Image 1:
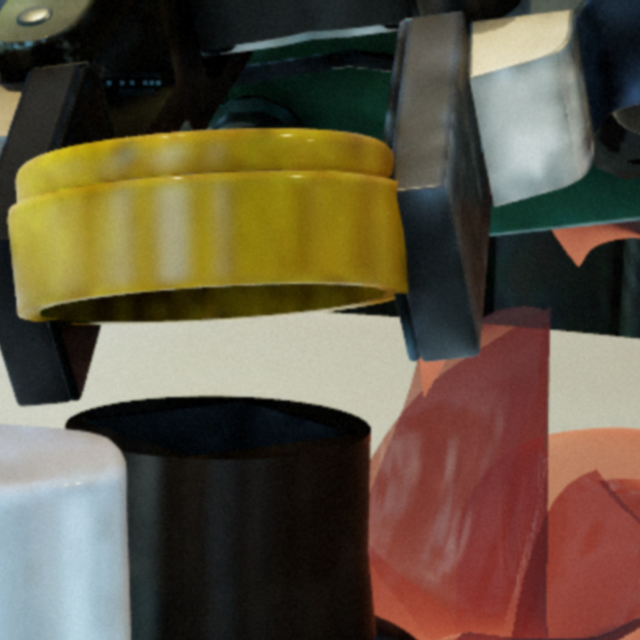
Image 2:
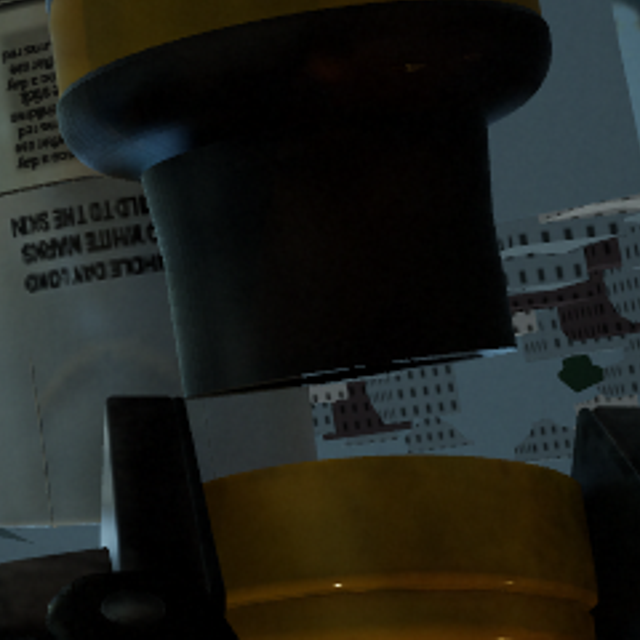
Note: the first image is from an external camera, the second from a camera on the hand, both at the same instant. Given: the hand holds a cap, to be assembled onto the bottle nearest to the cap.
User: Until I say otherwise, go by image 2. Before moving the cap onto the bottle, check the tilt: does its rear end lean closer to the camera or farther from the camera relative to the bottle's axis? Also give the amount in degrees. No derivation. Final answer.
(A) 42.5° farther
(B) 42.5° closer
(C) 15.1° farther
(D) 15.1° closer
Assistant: D
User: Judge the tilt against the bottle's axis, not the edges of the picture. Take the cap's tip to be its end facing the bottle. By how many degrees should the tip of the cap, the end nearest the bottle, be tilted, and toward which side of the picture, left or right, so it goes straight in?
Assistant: 3.9° to the left
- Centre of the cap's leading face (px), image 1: (212, 304)
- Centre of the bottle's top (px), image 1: (217, 425)
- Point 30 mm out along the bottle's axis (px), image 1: (219, 134)
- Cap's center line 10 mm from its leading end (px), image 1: (207, 207)
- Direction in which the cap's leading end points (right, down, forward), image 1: [0.06, 1.00, -0.06]
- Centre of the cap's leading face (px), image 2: (364, 510)
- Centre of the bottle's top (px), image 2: (349, 375)
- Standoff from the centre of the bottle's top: 13 mm
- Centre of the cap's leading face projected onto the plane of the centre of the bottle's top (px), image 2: (343, 376)
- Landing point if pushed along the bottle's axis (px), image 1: (212, 424)
